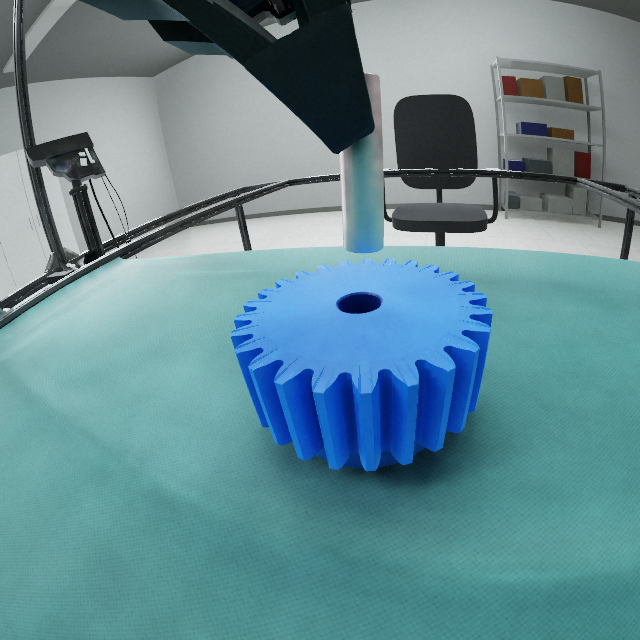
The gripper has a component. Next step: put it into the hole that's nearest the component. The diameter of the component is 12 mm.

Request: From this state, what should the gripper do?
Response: Tilt the component's rear end 5 degrees to the left, pivoting on its bottom. Shift the component 3 mm to the left and 3 mm toward the viewer. Then guide it straight in.

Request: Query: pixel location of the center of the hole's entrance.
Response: [359, 302]

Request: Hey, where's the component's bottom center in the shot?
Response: [363, 247]

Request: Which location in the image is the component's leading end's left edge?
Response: [343, 247]

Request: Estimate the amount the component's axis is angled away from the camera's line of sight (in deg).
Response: 72 degrees

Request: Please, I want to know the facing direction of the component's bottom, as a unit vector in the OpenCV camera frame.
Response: [0.06, 0.86, 0.51]

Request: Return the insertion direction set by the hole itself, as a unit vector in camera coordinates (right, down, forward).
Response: [0.14, 0.86, 0.49]

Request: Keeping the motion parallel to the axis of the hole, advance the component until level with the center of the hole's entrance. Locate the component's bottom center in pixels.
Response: [368, 296]

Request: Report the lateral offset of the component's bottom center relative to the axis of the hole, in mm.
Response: 4 mm
